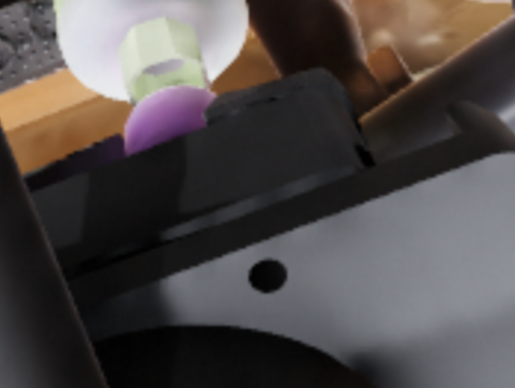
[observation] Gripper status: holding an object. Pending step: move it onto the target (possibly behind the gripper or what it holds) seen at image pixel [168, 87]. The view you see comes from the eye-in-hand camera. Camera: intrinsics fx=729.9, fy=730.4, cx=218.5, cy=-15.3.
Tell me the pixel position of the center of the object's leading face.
[178, 127]
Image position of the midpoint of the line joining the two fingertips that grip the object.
[180, 136]
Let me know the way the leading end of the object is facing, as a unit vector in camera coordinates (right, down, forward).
[-0.17, -0.48, 0.86]
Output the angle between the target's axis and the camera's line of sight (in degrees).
45
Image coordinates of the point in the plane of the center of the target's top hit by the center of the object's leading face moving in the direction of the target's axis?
[174, 110]
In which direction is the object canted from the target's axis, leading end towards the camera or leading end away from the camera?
Away
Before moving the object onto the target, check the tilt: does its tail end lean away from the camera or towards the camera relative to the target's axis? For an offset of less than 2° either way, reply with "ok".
Towards
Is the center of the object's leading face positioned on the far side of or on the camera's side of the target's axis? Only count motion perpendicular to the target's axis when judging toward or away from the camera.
Far side
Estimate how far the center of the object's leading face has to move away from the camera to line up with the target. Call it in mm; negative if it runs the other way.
-8.8
